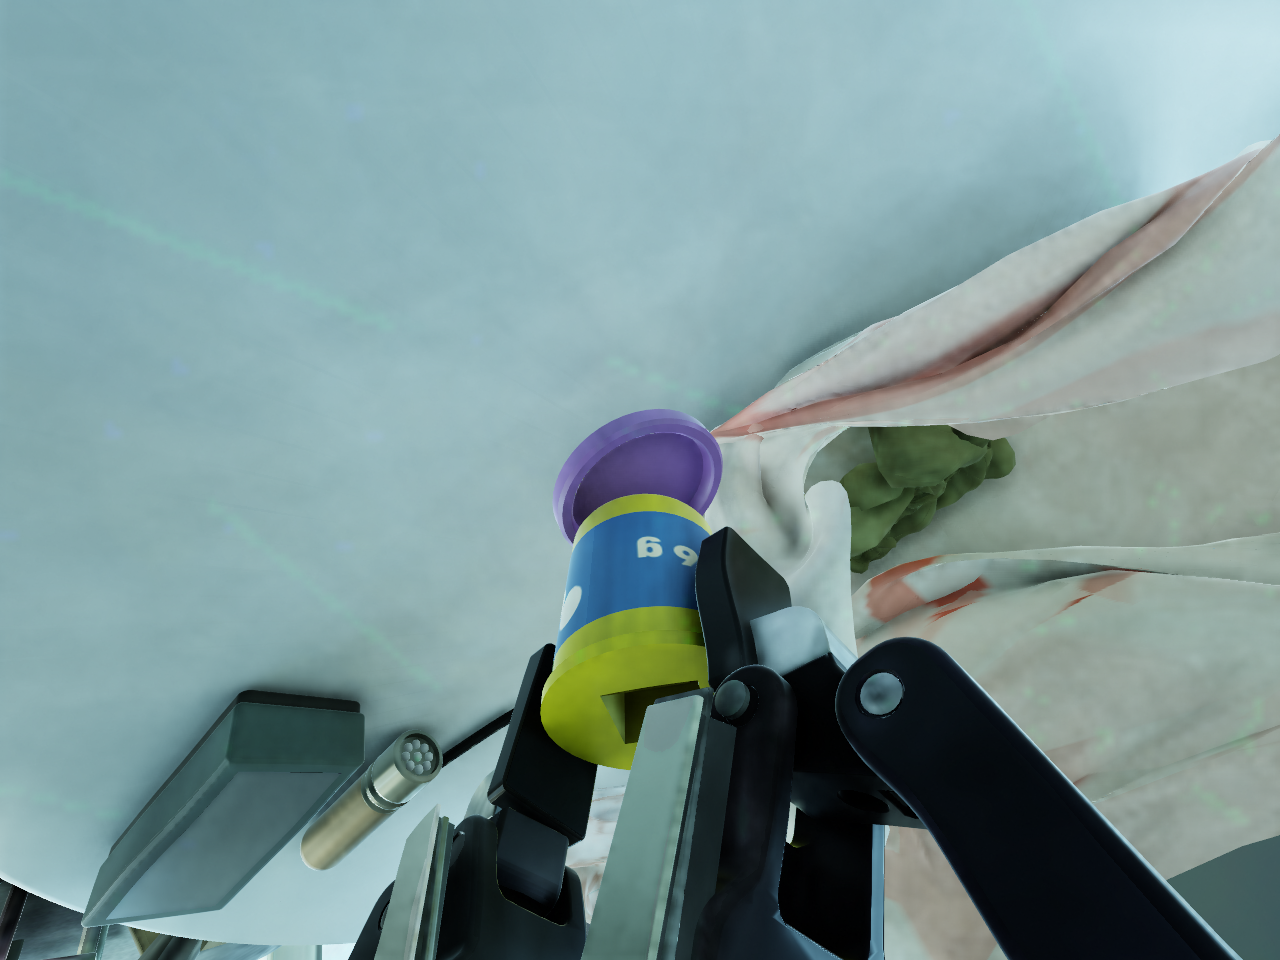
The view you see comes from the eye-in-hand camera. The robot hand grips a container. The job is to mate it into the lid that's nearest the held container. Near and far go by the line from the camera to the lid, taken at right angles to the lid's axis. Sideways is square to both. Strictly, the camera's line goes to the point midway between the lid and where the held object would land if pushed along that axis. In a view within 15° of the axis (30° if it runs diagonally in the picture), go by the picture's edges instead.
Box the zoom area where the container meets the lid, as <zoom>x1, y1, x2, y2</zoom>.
<zoom>440, 330, 850, 740</zoom>
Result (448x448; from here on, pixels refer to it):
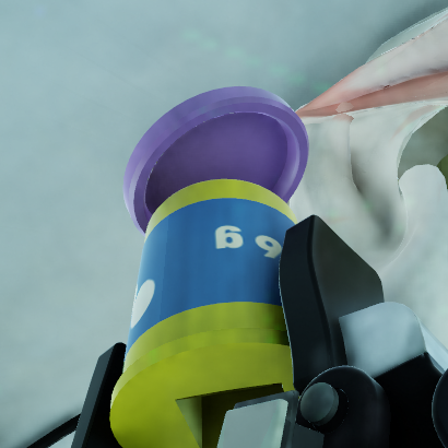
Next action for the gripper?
Tilt the container's back end 18° to the right and 12° away from the viewer, pivoting on its leading end. Shift the container 7.2 mm to the right and 1.9 mm toward the viewer. Then push it straight in.
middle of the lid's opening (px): [224, 183]
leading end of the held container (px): [222, 236]
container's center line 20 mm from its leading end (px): [225, 301]
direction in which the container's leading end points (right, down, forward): [-0.03, -0.61, 0.79]
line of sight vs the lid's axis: 48°
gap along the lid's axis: 13.2 mm
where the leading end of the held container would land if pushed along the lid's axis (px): [203, 201]
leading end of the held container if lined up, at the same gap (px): [245, 217]
